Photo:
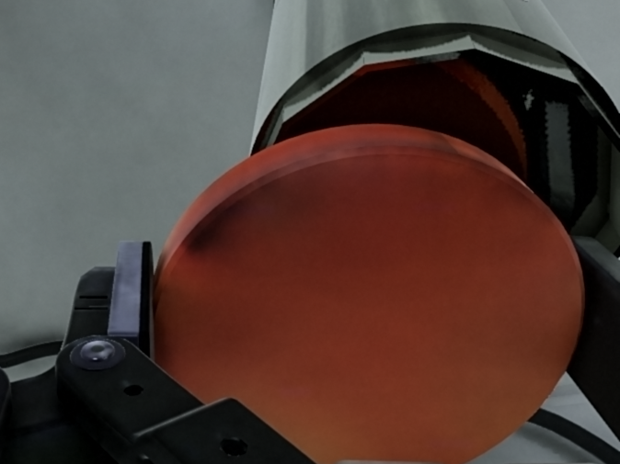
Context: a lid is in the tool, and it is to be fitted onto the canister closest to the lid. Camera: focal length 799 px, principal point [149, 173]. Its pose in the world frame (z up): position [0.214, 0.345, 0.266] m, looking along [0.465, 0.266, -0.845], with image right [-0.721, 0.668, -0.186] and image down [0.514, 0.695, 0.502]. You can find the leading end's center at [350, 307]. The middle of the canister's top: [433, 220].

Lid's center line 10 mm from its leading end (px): [362, 341]
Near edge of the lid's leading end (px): [322, 128]
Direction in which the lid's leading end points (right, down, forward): [0.01, -0.46, 0.89]
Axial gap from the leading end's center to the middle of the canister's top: 12.2 mm
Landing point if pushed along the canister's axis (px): [349, 268]

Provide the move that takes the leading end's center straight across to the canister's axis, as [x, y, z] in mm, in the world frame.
[-19.4, -0.3, 0.0]

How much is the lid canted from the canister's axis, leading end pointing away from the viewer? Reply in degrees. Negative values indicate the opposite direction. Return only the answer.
1

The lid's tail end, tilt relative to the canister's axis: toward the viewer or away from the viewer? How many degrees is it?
Toward, 1°

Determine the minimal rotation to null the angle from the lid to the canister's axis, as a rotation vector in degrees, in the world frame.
[4, 10, 0]

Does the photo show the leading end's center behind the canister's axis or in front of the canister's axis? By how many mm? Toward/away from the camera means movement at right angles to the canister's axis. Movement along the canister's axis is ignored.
Behind, 9.7 mm

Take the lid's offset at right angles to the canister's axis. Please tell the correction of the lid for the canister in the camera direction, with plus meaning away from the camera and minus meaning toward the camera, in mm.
-9.7 mm

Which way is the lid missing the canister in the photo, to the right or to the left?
It's missing it to the left.

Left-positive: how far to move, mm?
-16.8 mm

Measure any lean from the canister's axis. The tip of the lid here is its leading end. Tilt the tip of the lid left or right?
Right

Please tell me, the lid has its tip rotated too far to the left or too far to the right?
Too far to the left.

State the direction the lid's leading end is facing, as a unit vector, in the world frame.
[0.17, -0.07, -0.98]
